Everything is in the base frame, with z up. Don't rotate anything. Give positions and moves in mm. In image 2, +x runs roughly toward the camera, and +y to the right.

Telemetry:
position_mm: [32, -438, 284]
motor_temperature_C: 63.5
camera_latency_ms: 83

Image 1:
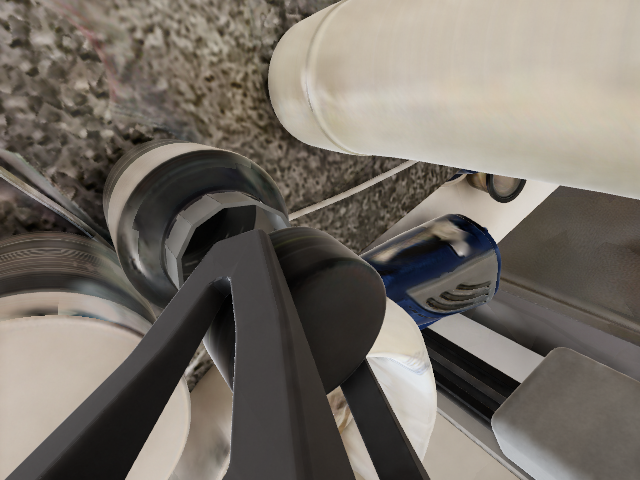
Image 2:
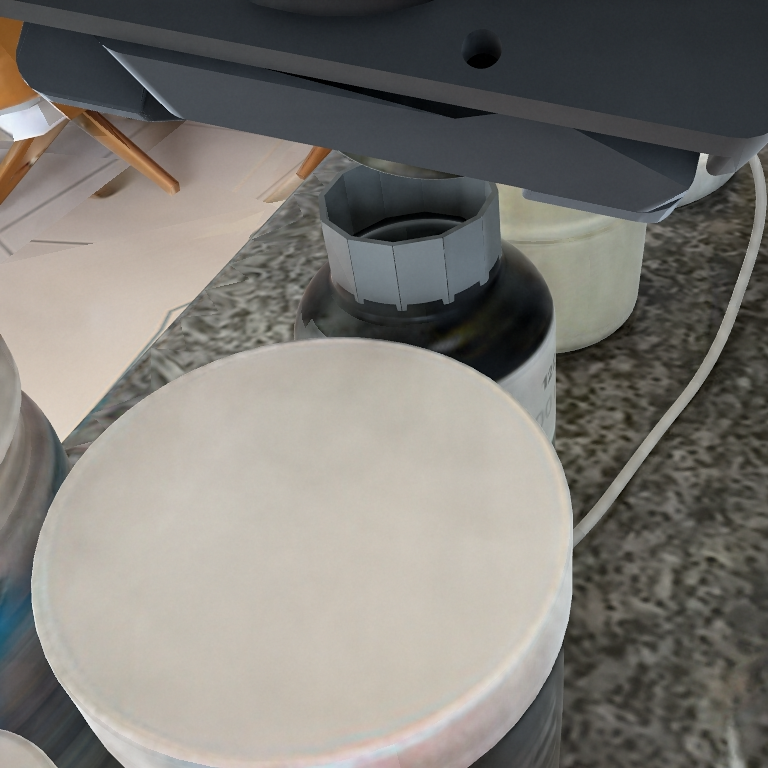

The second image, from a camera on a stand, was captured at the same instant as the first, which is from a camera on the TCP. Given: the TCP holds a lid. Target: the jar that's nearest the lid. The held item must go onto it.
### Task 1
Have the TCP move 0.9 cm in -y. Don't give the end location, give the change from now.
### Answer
[0, -9, 0]
